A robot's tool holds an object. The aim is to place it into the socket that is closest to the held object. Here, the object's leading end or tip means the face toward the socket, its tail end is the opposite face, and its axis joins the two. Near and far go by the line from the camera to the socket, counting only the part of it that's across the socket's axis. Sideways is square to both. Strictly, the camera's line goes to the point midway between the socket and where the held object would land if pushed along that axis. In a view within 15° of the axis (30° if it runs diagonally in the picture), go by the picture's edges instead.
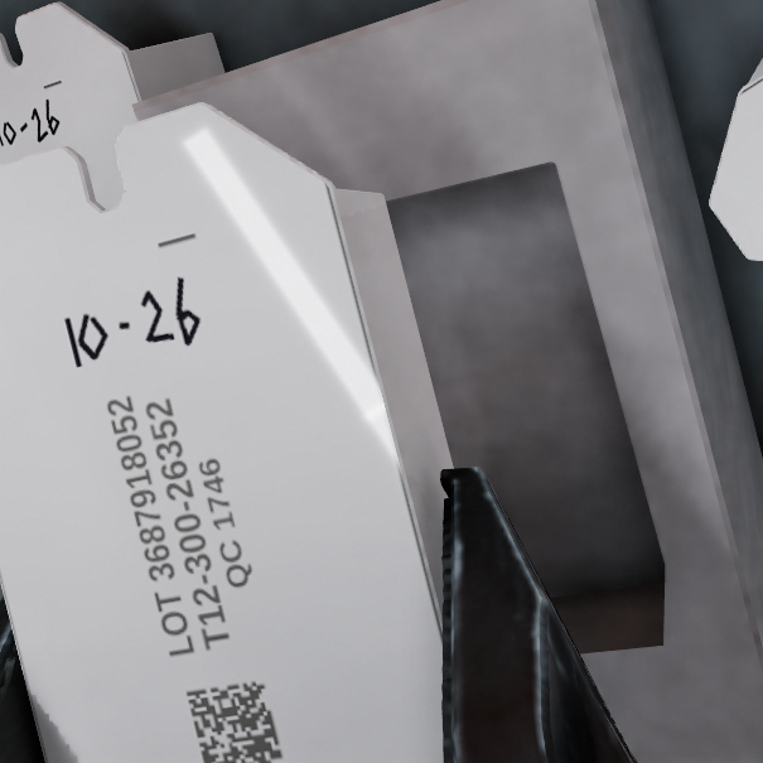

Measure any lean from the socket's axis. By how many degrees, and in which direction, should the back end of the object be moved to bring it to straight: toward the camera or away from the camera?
19°, away from the camera

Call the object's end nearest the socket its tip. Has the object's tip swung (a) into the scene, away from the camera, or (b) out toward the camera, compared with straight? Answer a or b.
a

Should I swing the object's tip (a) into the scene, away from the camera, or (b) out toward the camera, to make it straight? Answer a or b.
b

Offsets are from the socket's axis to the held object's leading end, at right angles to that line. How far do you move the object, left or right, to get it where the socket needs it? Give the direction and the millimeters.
10.9 mm right

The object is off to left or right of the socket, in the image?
Left
